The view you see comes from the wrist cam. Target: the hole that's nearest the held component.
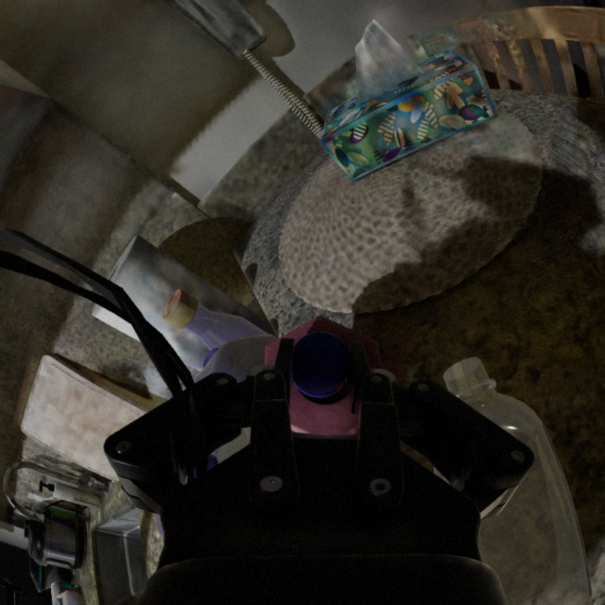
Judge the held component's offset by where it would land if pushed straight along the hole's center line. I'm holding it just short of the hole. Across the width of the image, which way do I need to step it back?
To the right.
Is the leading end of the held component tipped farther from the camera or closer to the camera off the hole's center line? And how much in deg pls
closer, 7°
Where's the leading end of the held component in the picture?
(319, 372)
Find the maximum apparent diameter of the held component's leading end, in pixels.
55 px
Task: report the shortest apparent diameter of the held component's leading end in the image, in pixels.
49 px
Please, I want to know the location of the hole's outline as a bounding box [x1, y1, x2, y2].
[294, 347, 355, 404]
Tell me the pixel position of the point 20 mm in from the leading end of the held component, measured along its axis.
(321, 354)
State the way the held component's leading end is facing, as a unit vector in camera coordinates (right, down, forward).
[0.00, 0.64, 0.77]
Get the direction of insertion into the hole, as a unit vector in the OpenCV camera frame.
[-0.01, 0.53, 0.85]
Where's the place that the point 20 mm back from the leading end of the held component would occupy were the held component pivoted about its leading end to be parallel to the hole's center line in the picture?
(321, 358)
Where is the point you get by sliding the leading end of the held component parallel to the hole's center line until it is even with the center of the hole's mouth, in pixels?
(318, 374)
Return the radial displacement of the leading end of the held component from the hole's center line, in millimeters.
3.7 mm
